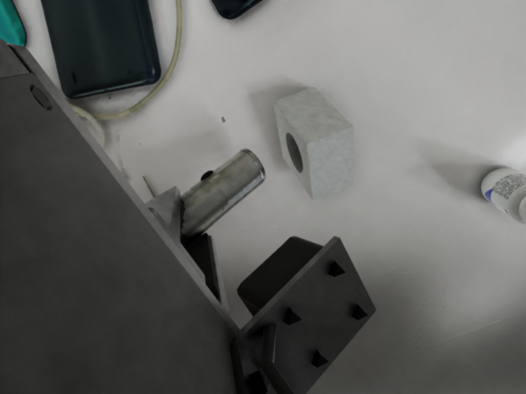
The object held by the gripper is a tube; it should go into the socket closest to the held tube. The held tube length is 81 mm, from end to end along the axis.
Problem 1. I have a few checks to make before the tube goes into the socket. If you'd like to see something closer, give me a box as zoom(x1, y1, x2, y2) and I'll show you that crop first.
zoom(160, 60, 340, 240)
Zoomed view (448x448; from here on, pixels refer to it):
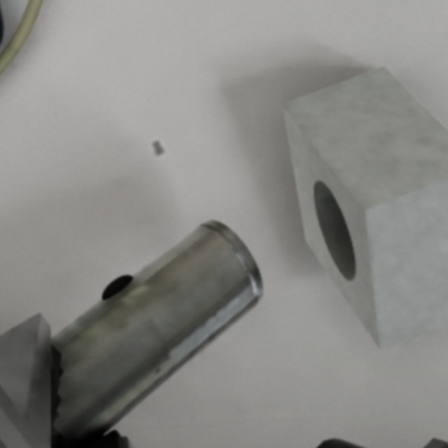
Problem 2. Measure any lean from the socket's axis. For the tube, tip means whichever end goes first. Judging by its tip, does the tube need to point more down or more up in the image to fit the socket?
down
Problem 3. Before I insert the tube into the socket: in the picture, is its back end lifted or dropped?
Dropped
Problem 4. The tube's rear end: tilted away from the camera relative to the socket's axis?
no
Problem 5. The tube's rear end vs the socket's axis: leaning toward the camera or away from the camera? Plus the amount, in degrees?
toward, 17°
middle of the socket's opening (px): (334, 231)
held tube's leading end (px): (233, 263)
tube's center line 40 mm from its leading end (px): (88, 373)
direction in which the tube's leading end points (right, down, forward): [0.72, -0.58, 0.38]
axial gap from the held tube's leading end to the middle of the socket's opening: 23.7 mm
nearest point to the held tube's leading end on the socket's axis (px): (235, 270)
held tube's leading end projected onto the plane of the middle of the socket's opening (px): (331, 224)
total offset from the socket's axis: 1.7 mm
